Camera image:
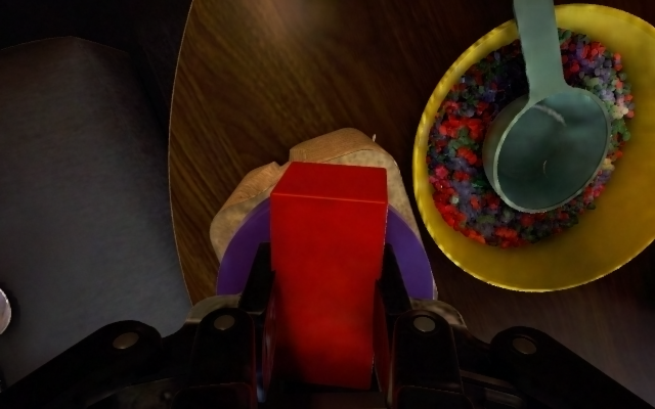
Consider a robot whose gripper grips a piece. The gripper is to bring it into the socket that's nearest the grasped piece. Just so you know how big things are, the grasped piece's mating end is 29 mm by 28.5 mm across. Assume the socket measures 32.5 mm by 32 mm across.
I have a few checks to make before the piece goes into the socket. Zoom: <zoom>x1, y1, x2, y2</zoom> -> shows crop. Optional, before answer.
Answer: <zoom>140, 9, 540, 409</zoom>
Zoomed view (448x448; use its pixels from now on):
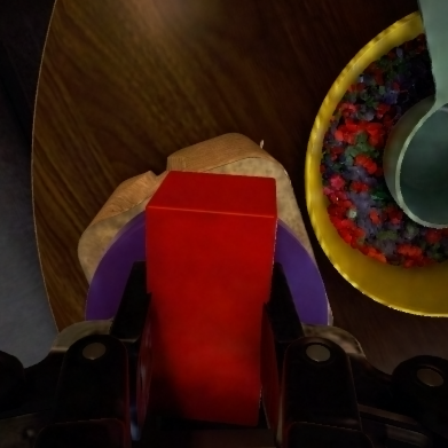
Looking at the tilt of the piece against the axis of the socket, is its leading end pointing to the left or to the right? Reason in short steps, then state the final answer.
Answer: Leading end at (208, 384)
50 mm back along its center line: (216, 224)
If it were straight, that would be at (210, 216)
The difference has a component of 6.2 px to the right
At about 3.91 px/mm, that's 6.2 / 3.91 = 1.6 mm
Its tail end leans asin(1.6 / 50) = 2° that way, so its leading end points to the left
=> Left
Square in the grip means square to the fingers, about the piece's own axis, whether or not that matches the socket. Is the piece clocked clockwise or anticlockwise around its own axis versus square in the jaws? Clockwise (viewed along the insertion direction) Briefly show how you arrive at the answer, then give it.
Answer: Across its leading end, its midline runs from (159, 379) to (258, 390)
Square in the fingers, that would run from (158, 383) to (258, 386)
So it's rolled about 6° clockwise
=> Clockwise
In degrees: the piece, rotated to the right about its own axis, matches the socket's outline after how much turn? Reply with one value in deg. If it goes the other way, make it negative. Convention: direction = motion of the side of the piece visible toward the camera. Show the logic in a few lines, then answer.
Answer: Across its leading end, its midline runs from (159, 379) to (258, 390)
Matched to the socket, that would run from (158, 384) to (258, 385)
So it's rolled about 8° to the left
=> 8
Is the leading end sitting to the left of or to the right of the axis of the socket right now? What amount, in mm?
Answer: 2.0 mm left
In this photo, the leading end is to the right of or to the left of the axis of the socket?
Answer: Left
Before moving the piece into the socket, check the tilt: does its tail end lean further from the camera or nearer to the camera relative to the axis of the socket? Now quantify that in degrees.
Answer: 7° nearer
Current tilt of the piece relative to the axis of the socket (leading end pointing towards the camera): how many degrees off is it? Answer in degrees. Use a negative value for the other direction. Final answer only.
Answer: -7
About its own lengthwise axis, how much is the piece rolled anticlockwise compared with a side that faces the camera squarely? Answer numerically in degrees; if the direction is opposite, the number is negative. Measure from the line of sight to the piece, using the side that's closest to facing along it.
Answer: -5
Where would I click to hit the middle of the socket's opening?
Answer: (215, 392)
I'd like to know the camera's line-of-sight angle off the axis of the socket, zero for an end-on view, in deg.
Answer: 56
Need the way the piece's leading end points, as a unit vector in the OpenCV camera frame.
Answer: [-0.04, 0.93, 0.37]
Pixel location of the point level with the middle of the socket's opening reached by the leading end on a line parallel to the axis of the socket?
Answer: (208, 392)
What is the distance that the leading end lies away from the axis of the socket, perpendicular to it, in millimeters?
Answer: 2.0
